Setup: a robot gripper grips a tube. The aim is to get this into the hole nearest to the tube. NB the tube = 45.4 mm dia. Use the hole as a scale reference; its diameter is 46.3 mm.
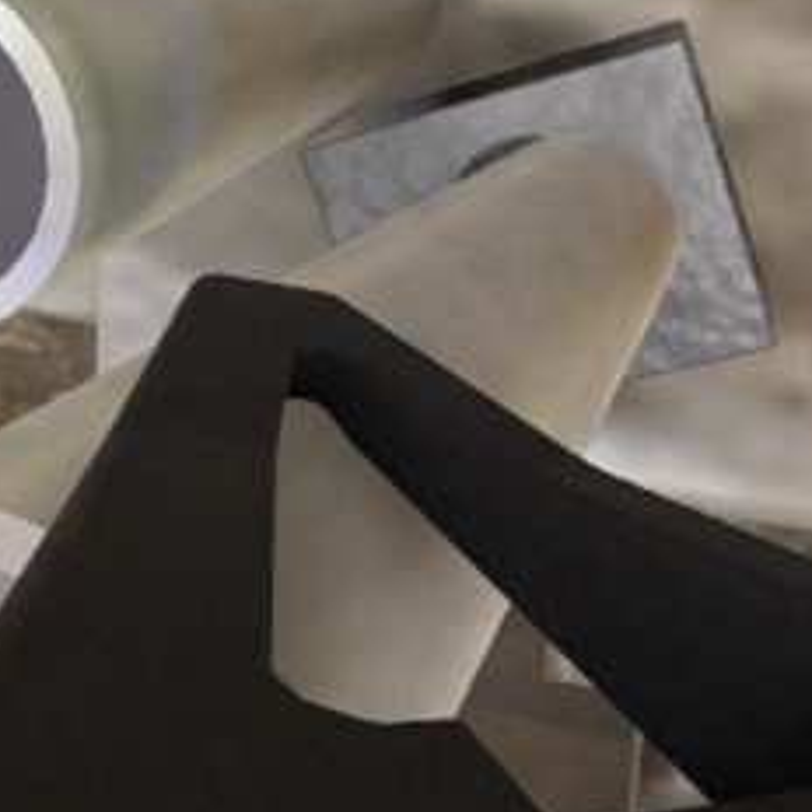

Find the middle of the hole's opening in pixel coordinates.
x=537, y=229

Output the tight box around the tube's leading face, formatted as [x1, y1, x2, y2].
[481, 134, 678, 333]

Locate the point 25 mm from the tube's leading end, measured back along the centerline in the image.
x=548, y=263

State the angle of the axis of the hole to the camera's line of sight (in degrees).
20.5°

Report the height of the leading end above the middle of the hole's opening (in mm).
13.4 mm

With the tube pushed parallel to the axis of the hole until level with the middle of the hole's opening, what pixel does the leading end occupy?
x=583, y=215

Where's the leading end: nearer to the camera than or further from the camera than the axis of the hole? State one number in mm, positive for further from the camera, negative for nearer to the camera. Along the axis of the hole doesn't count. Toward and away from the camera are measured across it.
-7.4

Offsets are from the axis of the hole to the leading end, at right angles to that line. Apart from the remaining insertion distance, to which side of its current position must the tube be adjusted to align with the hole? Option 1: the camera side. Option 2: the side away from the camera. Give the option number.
2

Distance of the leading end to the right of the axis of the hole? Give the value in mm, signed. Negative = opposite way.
9.0

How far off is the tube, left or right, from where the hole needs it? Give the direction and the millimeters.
9.0 mm right

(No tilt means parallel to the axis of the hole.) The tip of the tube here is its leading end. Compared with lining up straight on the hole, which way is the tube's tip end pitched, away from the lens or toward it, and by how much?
Away from the lens, 2.3°

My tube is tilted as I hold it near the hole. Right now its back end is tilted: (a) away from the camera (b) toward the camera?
b
